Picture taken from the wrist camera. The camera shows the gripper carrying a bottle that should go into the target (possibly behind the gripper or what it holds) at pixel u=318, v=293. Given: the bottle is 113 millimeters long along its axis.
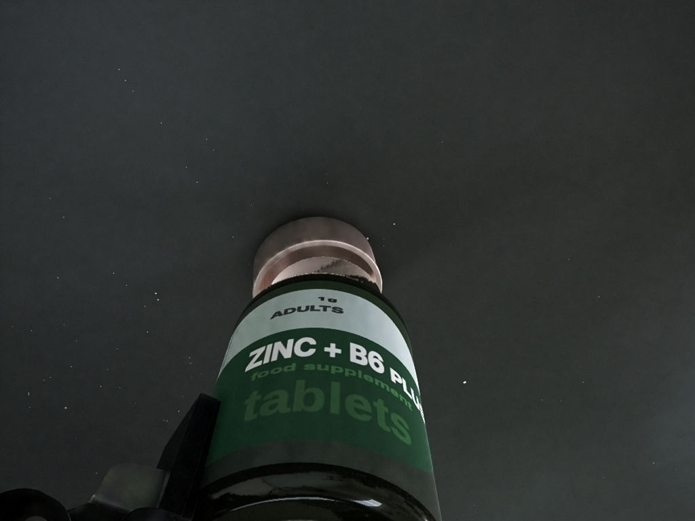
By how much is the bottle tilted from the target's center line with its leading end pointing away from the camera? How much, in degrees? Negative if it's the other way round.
10.4

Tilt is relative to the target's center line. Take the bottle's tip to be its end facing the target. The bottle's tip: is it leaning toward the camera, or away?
away

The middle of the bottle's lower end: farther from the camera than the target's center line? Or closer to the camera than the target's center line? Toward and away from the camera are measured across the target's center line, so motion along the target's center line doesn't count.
farther

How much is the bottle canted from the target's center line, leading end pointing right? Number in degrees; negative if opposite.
7.3
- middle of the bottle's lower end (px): (324, 309)
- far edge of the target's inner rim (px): (325, 335)
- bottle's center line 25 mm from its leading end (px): (321, 345)
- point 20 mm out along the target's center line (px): (323, 327)
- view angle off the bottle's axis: 32.3 deg
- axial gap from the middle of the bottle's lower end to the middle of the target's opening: 7 mm
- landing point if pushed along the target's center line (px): (322, 298)
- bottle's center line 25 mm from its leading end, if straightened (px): (332, 353)
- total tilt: 12.7 deg
